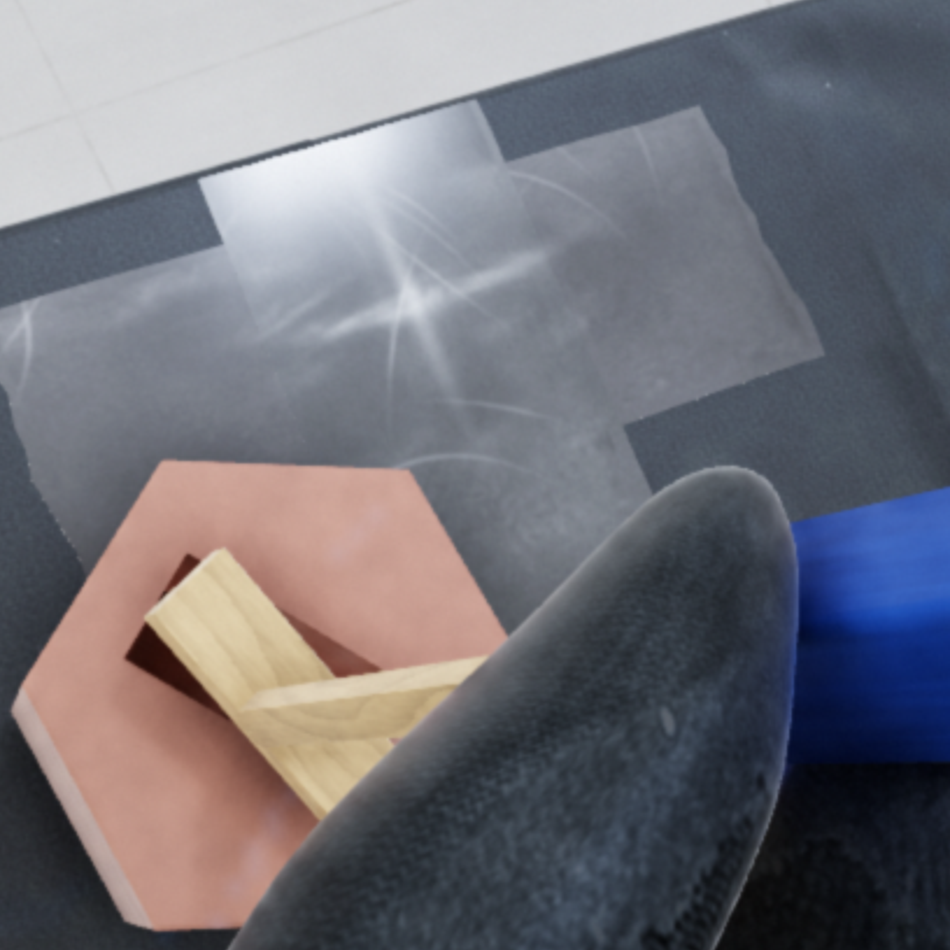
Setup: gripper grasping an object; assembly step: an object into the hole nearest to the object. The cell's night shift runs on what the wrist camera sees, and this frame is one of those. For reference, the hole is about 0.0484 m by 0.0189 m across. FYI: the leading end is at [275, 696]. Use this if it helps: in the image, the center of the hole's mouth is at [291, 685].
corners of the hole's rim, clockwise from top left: [187, 552], [451, 710], [396, 819], [123, 658]
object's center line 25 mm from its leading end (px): [345, 686]
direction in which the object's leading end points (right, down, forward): [-0.43, 0.22, 0.88]
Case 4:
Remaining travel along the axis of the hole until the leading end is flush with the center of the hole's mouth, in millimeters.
Hard to tell when looking along the axis: probably 3 to 28 mm. A look from the side would help.
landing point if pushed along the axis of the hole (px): [263, 702]
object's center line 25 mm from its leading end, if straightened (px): [312, 676]
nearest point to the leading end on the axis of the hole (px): [303, 678]
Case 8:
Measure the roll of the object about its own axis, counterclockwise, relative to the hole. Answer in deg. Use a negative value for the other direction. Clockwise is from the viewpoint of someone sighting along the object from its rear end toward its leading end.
-16
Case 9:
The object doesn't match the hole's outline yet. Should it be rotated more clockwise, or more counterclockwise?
It should be rotated more counterclockwise.
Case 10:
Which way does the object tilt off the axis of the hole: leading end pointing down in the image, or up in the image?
up
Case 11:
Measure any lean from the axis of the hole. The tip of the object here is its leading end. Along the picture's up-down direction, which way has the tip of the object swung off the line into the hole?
Upward
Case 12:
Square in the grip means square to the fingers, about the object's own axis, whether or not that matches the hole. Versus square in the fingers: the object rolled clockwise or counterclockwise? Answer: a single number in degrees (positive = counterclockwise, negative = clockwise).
-8
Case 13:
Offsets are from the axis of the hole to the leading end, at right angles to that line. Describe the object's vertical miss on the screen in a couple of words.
Too far down
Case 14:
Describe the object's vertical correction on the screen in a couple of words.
Move it up
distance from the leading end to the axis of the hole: 5 mm
